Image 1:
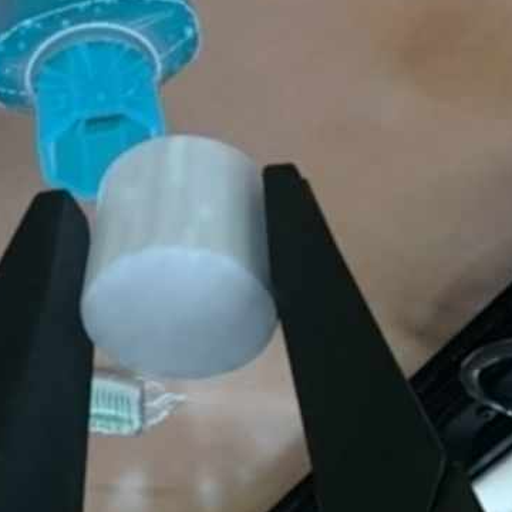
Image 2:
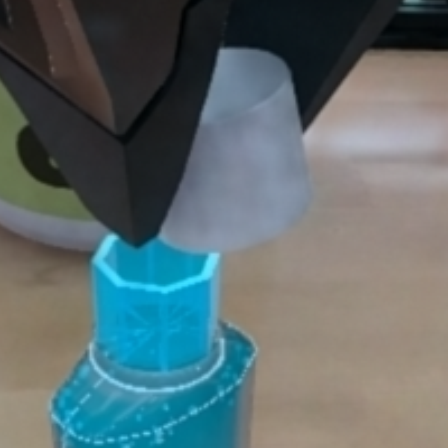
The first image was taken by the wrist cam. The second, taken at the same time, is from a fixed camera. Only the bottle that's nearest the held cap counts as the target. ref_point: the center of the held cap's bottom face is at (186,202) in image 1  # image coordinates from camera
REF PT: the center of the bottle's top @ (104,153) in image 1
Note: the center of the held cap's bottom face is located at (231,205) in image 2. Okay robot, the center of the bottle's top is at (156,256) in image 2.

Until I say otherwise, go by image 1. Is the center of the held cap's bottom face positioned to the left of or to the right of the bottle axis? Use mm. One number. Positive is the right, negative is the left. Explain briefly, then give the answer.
Leading end at (186,202), bottle at (104,153)
Gap along the axis ≈ 7.3 mm
Pushed straight on, it lands at (176,162)
Its miss has a component of 70.3 px to the right
Scale that way ≈ 7.3 px/mm
Offset = 70.3 / 7.3 = 9.6 mm
=> 9.6

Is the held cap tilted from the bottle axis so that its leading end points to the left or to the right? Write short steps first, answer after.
Leading end at (186,202)
10 mm back along its center line: (182,262)
If it were straight, that would be at (201,266)
The difference has a component of 17.6 px to the left
At about 8.31 px/mm, that's 17.6 / 8.31 = 2.1 mm
Its back end leans asin(2.1 / 10) = 12° that way, so its leading end points to the right
=> Right

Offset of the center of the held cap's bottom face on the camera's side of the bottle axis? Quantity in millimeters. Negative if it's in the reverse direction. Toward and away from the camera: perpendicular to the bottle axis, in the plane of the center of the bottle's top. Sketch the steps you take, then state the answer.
Image 1: leading end at (186,202), bottle at (104,153)
Image 2: leading end at (231,205), bottle at (156,256)
Let g be the gap along the axis, d the offset away from image 1's camera, and s the offset to the right in image 1
s ≈ 9.6 mm
In image 1 it looks 7.8 mm out along the axis: 0.71 g + 0.7 d - 0.05 s = 7.8
In image 2 it looks 7.0 mm out along the axis: 0.84 g - 0.45 d + 0.3 s = 7.0
Solving: g = 7.3 mm, d = 4.4 mm
=> -4.4

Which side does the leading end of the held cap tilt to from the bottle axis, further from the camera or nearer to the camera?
Further
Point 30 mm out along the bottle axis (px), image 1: (129,365)
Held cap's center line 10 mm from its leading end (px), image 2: (216,141)
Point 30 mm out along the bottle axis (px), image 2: (154,47)
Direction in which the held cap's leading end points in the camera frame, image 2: [0.19, 0.77, 0.62]
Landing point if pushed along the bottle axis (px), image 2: (229,249)

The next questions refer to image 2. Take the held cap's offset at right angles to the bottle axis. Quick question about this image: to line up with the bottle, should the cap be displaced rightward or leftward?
It should be displaced leftward.

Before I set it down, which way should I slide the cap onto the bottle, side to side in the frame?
Left

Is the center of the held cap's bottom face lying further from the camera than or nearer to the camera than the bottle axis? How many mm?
2.2 mm further

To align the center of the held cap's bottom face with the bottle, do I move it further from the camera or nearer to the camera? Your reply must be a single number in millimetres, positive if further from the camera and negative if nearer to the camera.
-2.2
